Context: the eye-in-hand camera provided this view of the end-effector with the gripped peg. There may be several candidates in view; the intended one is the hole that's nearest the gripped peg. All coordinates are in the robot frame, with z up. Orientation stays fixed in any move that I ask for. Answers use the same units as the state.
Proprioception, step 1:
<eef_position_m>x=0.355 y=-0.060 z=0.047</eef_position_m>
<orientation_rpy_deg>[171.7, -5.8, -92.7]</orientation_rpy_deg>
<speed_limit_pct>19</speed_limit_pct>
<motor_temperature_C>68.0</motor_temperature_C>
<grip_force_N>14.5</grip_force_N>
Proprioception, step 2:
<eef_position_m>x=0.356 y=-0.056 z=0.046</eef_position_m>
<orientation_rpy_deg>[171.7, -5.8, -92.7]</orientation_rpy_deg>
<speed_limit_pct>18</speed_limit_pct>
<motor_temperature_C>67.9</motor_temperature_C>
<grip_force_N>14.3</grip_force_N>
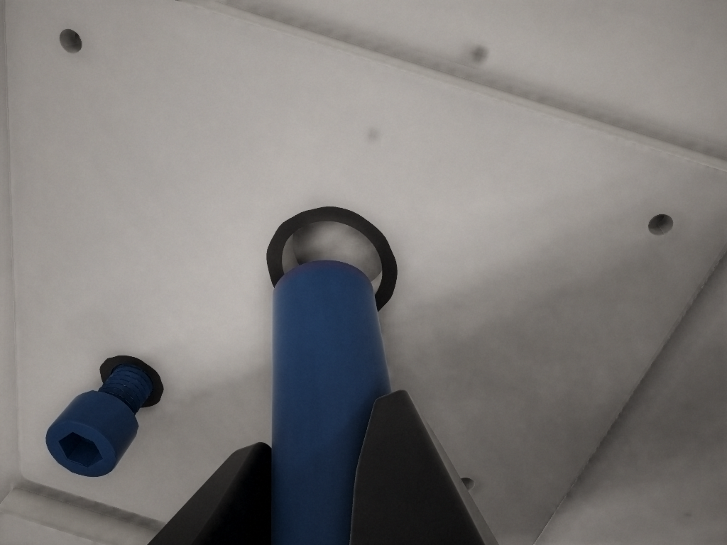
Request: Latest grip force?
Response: 14.3 N
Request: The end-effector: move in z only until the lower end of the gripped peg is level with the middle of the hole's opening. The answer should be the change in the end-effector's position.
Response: x=0.000 y=0.000 z=-0.006
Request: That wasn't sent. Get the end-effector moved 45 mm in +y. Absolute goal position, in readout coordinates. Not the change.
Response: x=0.356 y=-0.011 z=0.046
